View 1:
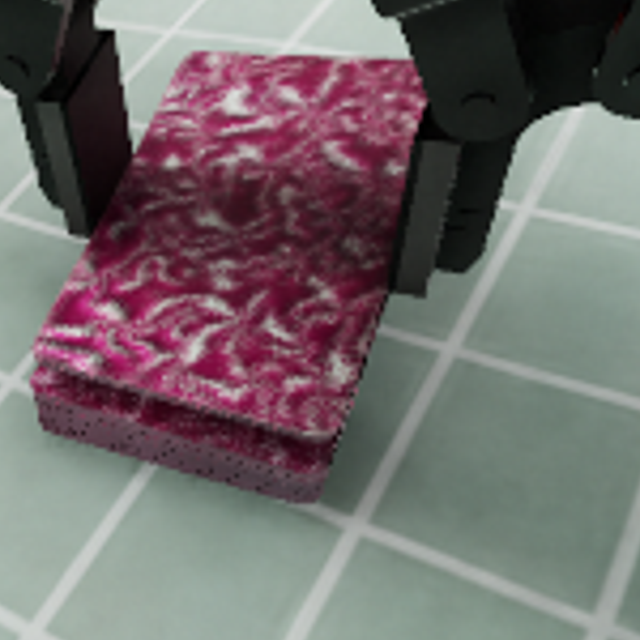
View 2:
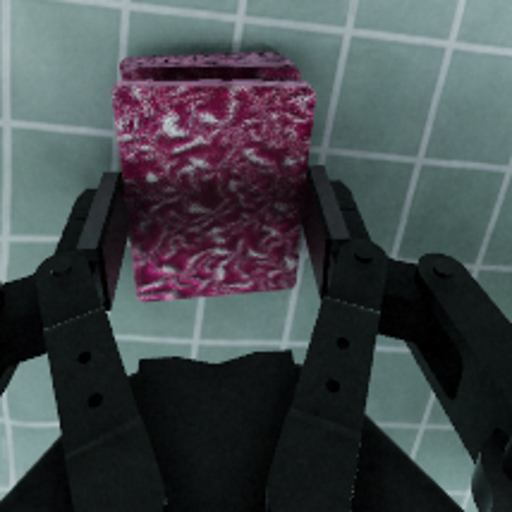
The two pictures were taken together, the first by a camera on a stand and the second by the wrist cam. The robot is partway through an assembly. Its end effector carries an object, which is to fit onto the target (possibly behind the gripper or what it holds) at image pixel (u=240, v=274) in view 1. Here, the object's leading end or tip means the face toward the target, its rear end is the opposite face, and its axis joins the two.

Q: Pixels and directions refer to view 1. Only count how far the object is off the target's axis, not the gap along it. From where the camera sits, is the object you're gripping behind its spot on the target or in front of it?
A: Behind

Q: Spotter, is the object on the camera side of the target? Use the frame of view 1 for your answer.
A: No

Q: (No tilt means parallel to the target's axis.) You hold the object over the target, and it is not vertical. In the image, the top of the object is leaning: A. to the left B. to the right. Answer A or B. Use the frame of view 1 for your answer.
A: A

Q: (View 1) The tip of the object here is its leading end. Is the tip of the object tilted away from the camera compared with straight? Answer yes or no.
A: yes
